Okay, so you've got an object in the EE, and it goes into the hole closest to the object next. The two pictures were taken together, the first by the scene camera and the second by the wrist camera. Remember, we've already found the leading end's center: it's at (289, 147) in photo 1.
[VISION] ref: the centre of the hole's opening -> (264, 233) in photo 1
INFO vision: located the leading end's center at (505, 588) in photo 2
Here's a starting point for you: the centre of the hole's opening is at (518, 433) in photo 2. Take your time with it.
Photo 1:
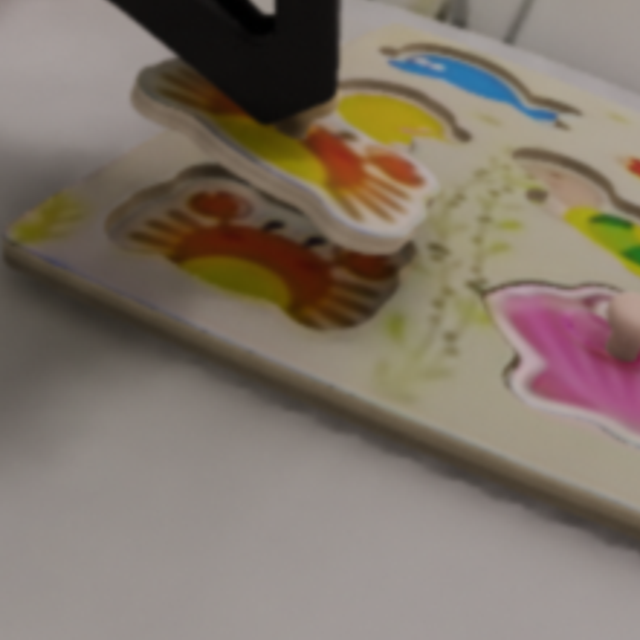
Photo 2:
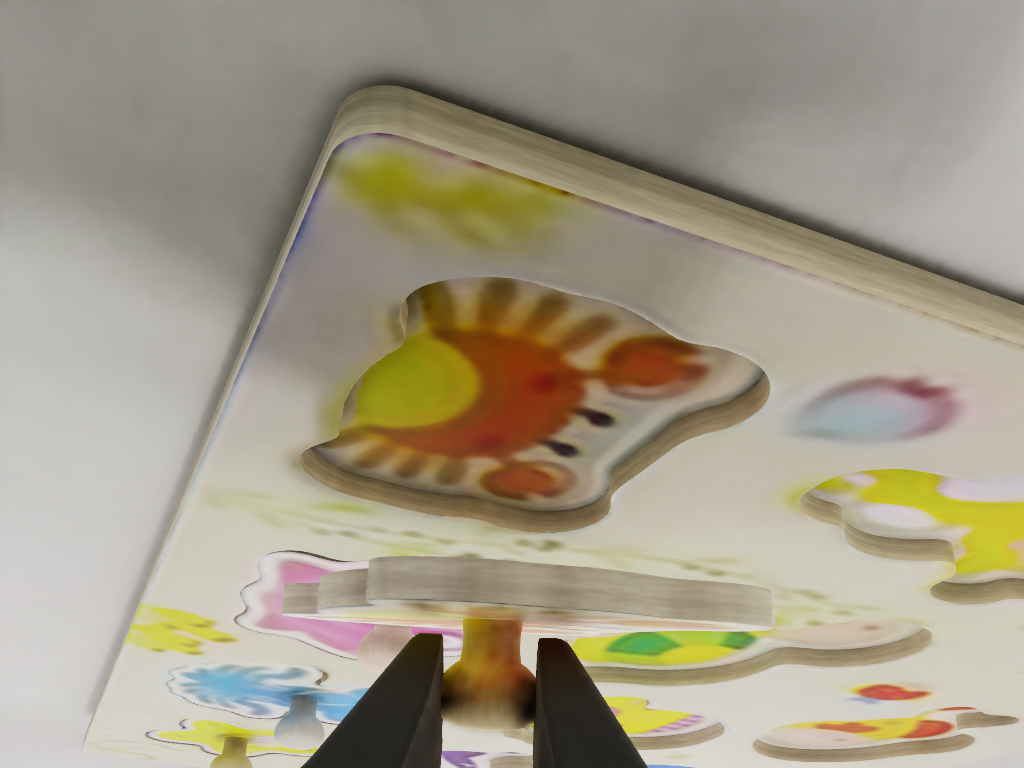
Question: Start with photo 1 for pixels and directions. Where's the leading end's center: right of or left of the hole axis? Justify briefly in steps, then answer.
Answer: Leading end at (289, 147), hole at (264, 233)
Gap along the axis ≈ 19.5 mm
Pushed straight in, it lands at (273, 235)
Its miss has a component of 9.0 px right
Scale that way ≈ 4.95 px/mm
Offset = 9.0 / 4.95 = 1.8 mm
Final answer: Right

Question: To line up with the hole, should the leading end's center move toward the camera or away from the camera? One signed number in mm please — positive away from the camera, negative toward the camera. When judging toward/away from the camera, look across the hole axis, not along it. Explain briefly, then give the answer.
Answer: Photo 1: leading end at (289, 147), hole at (264, 233)
Photo 2: leading end at (505, 588), hole at (518, 433)
Let g be the gap along the axis, d the offset away from photo 1's camera, and s the offset to the right in photo 1
s ≈ 1.8 mm
In photo 1 it looks 16.6 mm out along the axis: 0.86 g + 0.51 d = 16.6
In photo 2 it looks -0.3 mm across the axis (right is positive): 1.0 d + 0.02 s = -0.3
Solving: g = 19.5 mm, d = -0.3 mm
Final answer: 0.3

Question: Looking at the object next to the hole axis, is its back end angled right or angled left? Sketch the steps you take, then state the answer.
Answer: Leading end at (289, 147)
10 mm back along its center line: (312, 102)
If it were straight, that would be at (299, 98)
The difference has a component of 13.7 px right
At about 5.44 px/mm, that's 13.7 / 5.44 = 2.5 mm
Its back end leans asin(2.5 / 10) = 14° that way, so its leading end points left
Final answer: Right

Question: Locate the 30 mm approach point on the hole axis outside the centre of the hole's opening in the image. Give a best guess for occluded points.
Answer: (290, 93)

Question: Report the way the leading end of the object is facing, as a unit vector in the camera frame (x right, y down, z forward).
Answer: [-0.52, 0.70, 0.49]

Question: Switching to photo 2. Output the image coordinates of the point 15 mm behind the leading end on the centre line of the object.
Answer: (498, 724)

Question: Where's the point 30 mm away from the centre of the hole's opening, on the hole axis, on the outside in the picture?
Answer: (503, 675)

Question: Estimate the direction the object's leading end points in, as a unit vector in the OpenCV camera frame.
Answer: [0.05, -0.96, 0.28]

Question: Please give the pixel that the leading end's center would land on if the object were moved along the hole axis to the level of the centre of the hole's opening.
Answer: (514, 439)
